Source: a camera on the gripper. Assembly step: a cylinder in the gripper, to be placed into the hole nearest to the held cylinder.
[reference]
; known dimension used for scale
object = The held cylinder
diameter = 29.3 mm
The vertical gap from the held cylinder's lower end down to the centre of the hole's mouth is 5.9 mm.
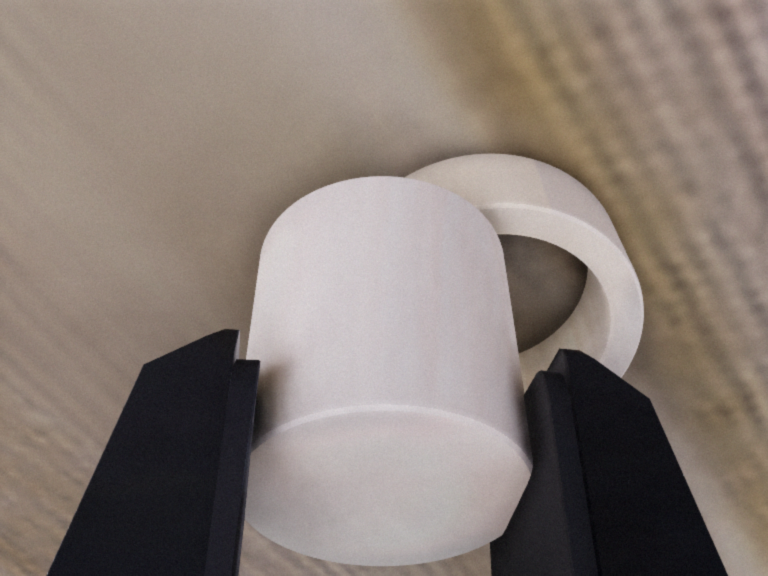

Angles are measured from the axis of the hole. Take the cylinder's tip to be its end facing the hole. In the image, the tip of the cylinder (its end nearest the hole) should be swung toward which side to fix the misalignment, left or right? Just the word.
left
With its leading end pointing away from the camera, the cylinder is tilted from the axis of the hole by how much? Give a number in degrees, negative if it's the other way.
-11
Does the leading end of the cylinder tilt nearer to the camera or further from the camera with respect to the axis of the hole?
nearer
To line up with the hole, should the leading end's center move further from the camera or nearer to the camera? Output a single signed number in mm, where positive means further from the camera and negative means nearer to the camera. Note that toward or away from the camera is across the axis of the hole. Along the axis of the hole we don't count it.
17.2
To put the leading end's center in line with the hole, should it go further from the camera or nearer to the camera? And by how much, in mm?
17.2 mm further
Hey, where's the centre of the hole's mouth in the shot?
(491, 338)
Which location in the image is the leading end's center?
(382, 270)
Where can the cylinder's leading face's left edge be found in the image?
(263, 282)
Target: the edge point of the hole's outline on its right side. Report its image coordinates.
(612, 324)
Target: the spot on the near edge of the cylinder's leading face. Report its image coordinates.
(363, 175)
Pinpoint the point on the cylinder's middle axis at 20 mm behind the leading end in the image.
(382, 406)
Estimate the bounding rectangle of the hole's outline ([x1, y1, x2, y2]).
[371, 236, 612, 424]
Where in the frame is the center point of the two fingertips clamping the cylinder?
(387, 389)
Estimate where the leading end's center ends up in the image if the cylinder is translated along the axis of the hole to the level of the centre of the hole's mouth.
(381, 244)
